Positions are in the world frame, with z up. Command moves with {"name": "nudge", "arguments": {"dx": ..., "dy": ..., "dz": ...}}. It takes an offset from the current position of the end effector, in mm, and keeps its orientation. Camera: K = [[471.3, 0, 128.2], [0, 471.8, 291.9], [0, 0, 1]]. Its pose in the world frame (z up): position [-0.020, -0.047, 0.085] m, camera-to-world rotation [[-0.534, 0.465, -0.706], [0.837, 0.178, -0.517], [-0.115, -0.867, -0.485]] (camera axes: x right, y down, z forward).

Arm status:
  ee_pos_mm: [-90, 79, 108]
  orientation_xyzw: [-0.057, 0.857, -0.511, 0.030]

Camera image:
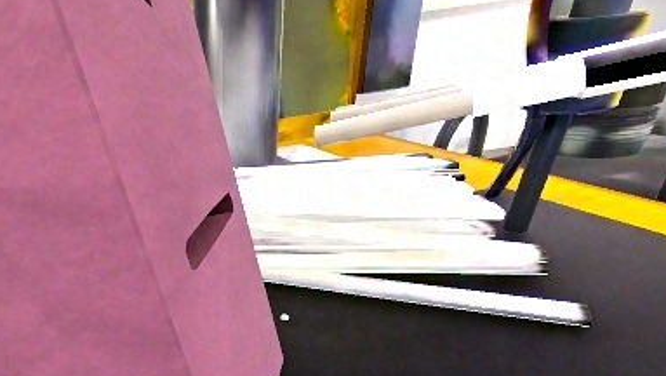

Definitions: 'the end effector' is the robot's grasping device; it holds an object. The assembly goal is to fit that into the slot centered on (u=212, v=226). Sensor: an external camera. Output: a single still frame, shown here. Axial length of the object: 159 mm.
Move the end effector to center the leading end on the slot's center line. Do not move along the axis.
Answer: {"name": "nudge", "arguments": {"dx": -10, "dy": 2, "dz": -13}}
